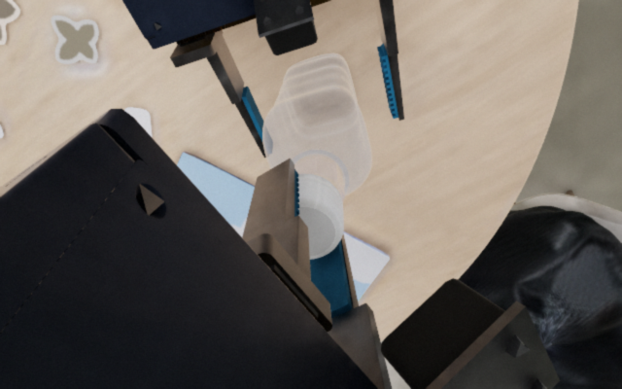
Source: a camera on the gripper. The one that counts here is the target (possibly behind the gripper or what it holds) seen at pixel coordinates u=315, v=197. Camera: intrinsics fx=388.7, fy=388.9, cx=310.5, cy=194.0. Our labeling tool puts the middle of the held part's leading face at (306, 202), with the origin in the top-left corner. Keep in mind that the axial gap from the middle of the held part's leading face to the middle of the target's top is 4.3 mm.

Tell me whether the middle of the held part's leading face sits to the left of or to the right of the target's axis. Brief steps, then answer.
Leading end at (306, 202), target at (315, 197)
Gap along the axis ≈ 4.3 mm
Pushed straight on, it lands at (306, 197)
Its miss has a component of 8.3 px left
Scale that way ≈ 2.17 px/mm
Offset = 8.3 / 2.17 = 3.8 mm
=> Left
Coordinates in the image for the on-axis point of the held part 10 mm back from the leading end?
(304, 215)
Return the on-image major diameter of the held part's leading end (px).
70 px
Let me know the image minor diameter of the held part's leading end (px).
57 px
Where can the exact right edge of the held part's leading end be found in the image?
(341, 204)
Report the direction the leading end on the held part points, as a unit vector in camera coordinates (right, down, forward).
[0.05, -0.55, 0.83]
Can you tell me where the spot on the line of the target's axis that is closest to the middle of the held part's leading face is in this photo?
(314, 202)
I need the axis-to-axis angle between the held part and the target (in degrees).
6 degrees
